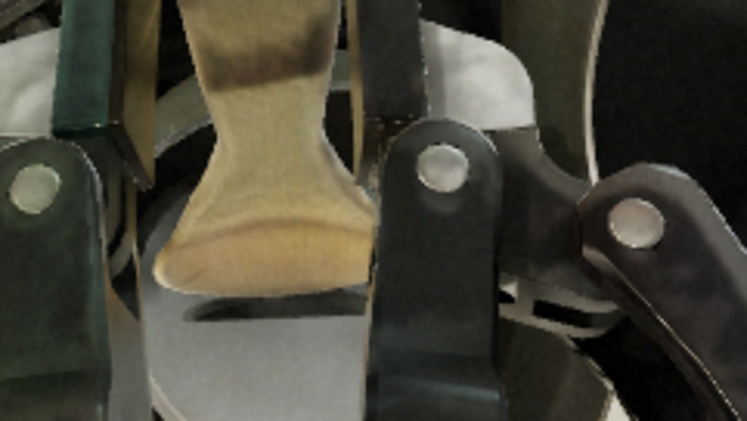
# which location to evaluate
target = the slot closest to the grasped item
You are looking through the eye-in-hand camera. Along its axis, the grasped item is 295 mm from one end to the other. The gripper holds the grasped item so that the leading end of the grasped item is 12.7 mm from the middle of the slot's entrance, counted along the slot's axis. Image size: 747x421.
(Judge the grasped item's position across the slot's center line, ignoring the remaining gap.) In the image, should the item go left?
No
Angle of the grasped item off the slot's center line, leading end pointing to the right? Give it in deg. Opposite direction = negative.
+11
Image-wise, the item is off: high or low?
High
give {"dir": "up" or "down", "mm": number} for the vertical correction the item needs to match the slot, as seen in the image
{"dir": "down", "mm": 1.7}
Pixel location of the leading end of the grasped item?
[283, 287]
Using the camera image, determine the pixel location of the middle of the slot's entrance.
[289, 302]
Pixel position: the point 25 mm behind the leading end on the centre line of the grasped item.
[281, 266]
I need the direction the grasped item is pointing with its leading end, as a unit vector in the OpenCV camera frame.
[-0.04, 0.37, 0.93]
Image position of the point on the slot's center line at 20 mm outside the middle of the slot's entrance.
[301, 289]
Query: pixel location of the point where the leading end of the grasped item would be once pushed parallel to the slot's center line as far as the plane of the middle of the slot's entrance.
[276, 296]
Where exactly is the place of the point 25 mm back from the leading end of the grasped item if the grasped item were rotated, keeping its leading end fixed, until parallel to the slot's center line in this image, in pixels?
[298, 268]
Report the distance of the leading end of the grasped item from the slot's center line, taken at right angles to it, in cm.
0.44
